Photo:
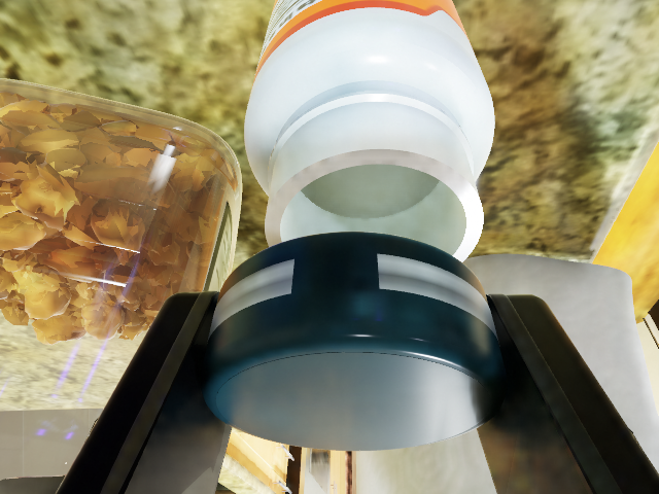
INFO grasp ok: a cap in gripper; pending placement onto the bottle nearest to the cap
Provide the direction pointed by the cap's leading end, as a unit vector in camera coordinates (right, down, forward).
[0.02, -0.76, 0.65]

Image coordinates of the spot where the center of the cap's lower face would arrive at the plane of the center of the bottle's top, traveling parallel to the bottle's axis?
(349, 242)

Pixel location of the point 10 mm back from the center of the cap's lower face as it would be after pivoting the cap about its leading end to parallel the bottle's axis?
(351, 382)

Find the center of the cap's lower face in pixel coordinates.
(350, 317)

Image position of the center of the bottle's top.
(371, 236)

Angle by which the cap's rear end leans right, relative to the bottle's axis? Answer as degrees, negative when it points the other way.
0

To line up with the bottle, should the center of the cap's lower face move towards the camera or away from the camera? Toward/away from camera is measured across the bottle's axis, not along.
towards

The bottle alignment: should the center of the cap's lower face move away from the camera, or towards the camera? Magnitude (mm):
1.2 mm towards

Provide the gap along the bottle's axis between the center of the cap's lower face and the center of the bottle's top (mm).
14.8
